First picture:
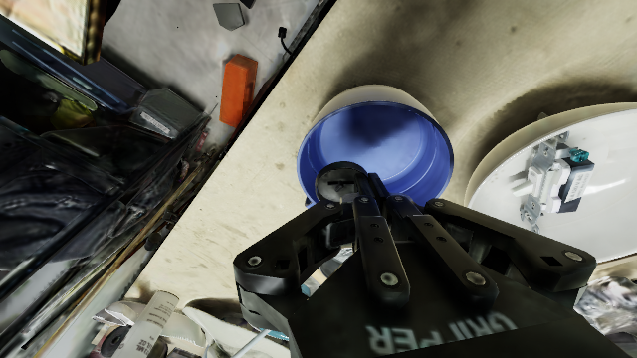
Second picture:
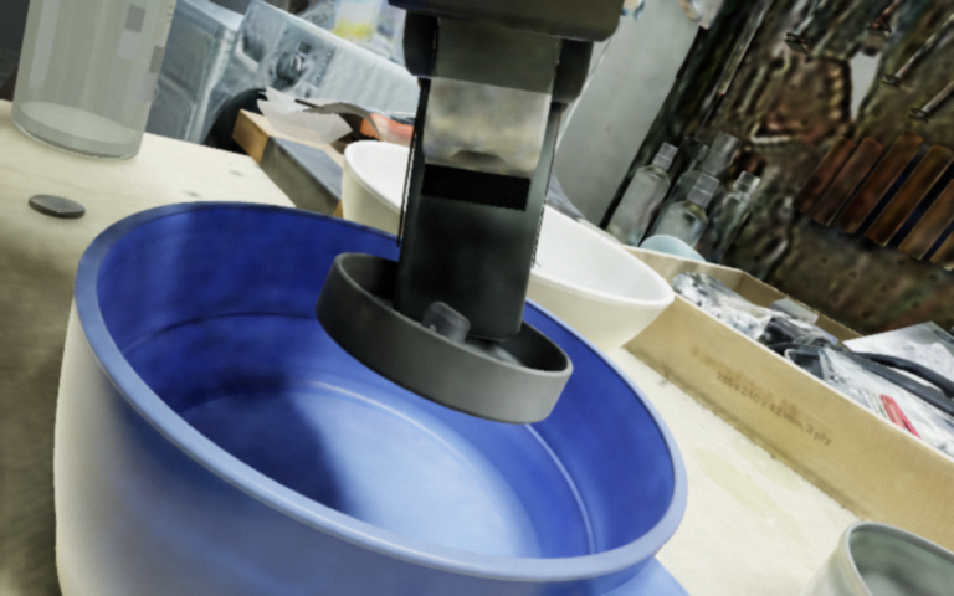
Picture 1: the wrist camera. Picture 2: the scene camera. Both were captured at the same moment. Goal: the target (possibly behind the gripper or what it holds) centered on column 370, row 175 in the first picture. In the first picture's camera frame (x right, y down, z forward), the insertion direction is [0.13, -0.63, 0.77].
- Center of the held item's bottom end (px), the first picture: (341, 182)
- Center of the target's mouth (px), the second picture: (420, 329)
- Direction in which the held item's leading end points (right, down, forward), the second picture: [-0.43, 0.89, 0.17]
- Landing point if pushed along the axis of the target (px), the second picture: (421, 385)
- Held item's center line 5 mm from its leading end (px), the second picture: (448, 326)
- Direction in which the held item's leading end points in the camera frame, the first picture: [-0.01, -0.64, 0.77]

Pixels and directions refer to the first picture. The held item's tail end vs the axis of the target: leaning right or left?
Right

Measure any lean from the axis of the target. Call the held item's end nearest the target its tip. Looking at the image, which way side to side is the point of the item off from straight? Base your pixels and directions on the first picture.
Left
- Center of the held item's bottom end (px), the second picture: (435, 355)
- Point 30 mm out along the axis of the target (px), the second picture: (487, 180)
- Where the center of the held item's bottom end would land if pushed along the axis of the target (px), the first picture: (342, 177)
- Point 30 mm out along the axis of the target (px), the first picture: (372, 205)

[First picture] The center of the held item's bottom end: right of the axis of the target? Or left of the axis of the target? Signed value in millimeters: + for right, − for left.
-19.9

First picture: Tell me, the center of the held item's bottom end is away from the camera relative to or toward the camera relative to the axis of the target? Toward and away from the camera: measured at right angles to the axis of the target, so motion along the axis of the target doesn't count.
Away

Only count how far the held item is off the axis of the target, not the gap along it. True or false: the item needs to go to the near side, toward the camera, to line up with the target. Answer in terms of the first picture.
True

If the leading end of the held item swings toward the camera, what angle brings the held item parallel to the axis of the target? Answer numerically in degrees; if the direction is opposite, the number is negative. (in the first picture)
-1

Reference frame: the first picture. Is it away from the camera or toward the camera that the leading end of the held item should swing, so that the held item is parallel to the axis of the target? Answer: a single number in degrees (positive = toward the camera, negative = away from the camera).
-1
